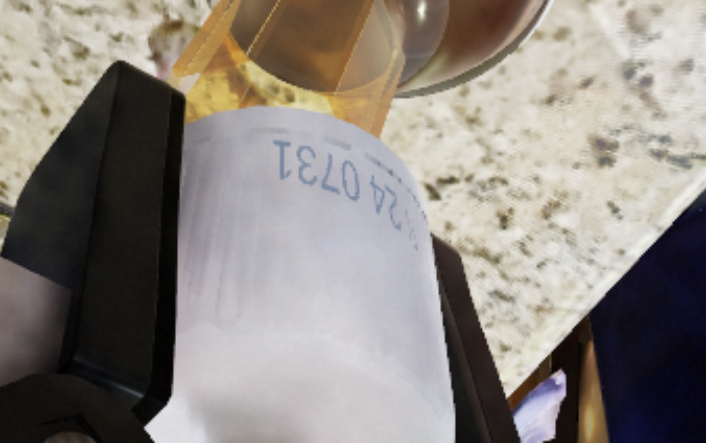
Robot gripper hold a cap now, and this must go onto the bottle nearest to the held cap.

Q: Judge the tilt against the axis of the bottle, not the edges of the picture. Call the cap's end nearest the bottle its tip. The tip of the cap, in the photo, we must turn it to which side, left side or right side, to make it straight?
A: right
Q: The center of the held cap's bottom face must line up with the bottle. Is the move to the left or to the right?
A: Left
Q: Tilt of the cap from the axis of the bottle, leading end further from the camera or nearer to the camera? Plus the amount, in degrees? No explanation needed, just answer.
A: 5 degrees further
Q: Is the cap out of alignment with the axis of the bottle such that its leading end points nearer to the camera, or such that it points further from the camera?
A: Further
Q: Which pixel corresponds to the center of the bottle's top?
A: [256, 146]
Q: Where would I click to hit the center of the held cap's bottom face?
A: [274, 226]
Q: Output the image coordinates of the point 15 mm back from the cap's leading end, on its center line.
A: [263, 350]
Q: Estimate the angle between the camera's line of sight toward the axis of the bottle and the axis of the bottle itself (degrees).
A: 44
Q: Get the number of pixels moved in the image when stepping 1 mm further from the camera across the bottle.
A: 6.5
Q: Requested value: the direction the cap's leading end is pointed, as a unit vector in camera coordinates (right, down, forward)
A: [0.07, -0.60, 0.80]
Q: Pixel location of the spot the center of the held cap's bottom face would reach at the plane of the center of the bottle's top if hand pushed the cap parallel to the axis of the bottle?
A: [303, 159]
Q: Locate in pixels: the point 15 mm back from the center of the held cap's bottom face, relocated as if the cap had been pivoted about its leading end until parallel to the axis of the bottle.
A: [222, 344]
